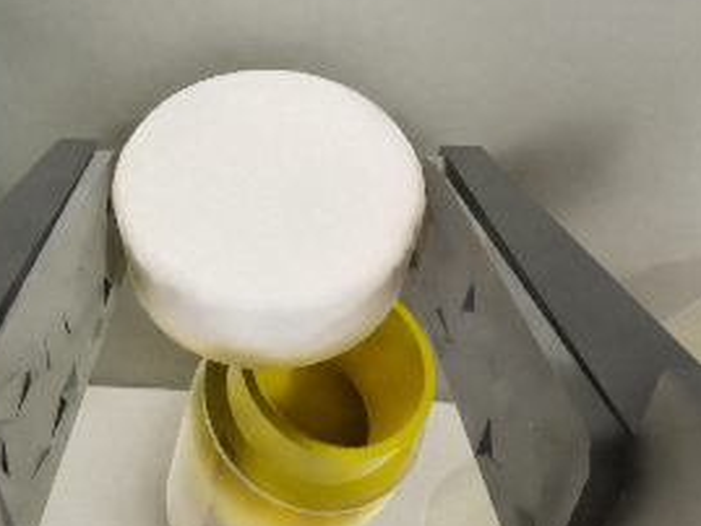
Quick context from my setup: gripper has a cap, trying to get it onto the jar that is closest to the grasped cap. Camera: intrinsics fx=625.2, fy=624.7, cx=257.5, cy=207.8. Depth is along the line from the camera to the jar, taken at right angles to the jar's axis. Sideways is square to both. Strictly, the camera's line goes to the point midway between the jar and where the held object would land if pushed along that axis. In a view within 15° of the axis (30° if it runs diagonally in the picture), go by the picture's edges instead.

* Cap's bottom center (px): [266, 246]
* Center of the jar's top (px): [338, 355]
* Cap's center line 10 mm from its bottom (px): [268, 191]
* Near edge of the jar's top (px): [300, 447]
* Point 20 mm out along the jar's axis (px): [392, 274]
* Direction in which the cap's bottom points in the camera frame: [-0.01, 0.61, 0.79]
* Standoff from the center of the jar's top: 13.2 mm
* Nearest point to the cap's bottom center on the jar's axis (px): [371, 305]
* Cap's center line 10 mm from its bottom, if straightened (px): [285, 192]
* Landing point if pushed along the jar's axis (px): [247, 302]
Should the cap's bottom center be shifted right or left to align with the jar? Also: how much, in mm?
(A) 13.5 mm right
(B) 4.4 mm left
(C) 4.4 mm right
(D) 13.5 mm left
A
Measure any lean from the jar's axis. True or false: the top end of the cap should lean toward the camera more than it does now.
False
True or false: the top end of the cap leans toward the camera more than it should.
True
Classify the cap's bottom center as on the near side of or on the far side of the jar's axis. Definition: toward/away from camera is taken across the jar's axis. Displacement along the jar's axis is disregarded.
Far side
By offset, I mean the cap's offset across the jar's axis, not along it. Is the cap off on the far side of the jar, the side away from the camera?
Yes
